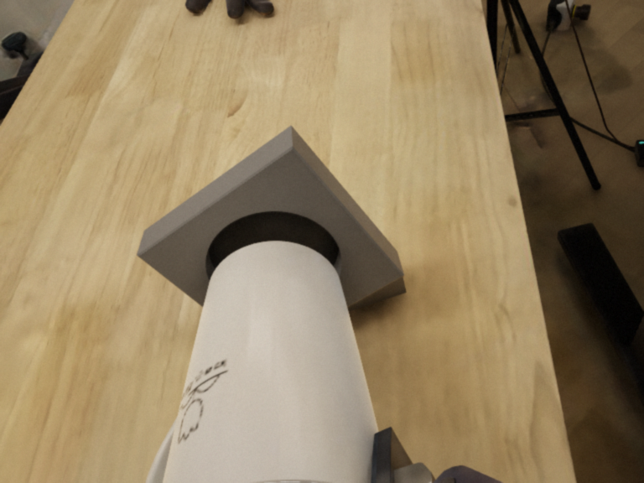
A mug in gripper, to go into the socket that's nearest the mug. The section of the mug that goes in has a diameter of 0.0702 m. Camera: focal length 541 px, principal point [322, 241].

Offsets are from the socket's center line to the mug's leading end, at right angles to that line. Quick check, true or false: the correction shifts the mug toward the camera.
True
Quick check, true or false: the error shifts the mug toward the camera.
False
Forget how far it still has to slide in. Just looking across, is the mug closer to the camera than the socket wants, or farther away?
farther away
